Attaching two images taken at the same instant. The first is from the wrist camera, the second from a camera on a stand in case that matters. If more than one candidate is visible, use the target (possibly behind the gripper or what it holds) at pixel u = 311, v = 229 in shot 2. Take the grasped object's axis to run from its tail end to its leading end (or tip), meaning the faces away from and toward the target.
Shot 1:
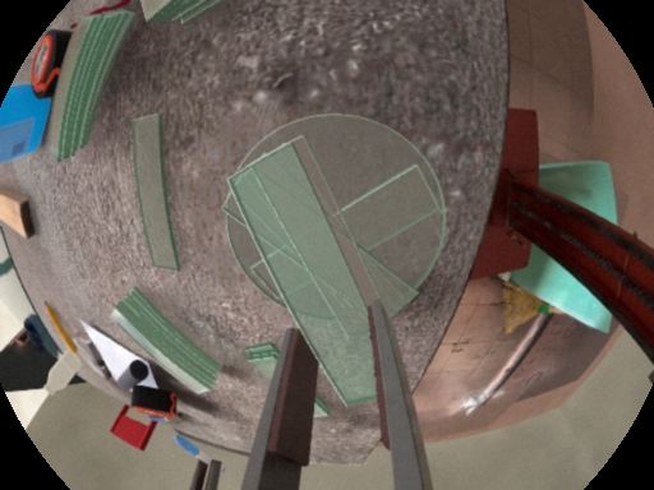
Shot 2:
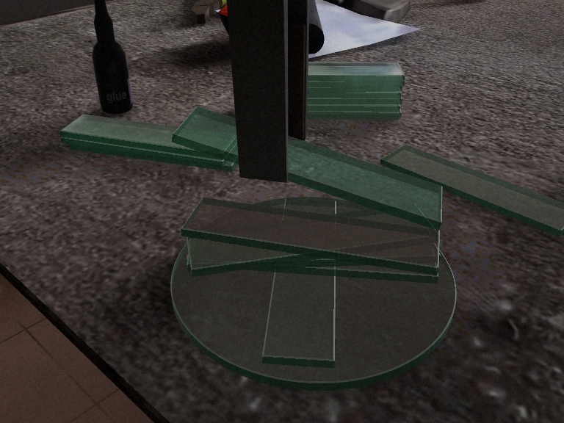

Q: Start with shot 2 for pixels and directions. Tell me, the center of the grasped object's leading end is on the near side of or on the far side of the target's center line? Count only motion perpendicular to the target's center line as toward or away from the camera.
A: Far side

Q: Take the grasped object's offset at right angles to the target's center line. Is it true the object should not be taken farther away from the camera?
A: Yes

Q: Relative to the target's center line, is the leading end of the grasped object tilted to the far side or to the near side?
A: Far side

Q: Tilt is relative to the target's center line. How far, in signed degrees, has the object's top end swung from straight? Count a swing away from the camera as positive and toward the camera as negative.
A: -3°

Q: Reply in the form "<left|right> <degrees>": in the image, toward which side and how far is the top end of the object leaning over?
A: right 13

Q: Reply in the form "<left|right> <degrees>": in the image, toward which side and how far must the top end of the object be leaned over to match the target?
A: left 13
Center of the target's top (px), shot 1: (329, 256)
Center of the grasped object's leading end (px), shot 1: (324, 298)
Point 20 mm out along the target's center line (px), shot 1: (327, 277)
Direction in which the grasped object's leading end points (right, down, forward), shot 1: [0.15, -0.22, 0.96]
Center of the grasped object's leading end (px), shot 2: (309, 168)
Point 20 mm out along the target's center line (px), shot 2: (312, 193)
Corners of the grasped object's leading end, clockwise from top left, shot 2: (195, 113), (438, 193), (438, 230), (171, 142)
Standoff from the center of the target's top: 32.2 mm
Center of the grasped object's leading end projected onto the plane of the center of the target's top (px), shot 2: (307, 227)
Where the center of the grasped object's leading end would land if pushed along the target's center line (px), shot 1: (329, 260)
